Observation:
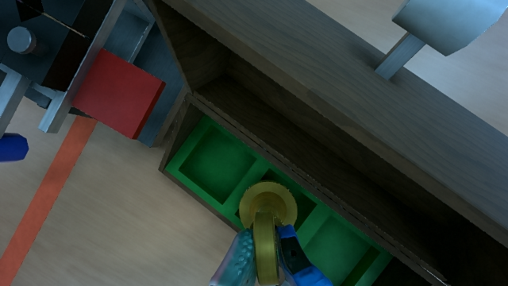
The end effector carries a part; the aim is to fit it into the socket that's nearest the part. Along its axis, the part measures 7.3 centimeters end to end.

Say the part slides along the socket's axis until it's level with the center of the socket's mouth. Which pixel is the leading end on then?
(268, 206)
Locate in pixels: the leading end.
(268, 208)
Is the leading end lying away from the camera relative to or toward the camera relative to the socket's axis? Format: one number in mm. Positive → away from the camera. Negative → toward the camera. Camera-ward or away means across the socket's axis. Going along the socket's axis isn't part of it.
-2.1
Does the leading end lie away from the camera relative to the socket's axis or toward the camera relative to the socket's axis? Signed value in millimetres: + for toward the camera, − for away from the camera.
2.1
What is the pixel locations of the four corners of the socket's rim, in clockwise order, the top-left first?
(269, 167), (317, 204), (281, 251), (233, 214)
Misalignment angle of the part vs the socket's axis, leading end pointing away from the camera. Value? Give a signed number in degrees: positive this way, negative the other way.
1
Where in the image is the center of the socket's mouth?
(275, 209)
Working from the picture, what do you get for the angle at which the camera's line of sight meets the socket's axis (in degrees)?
17
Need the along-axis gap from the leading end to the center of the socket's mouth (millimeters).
3.7
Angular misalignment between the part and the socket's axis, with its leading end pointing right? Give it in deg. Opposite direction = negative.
0
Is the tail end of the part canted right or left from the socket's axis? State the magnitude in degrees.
0°
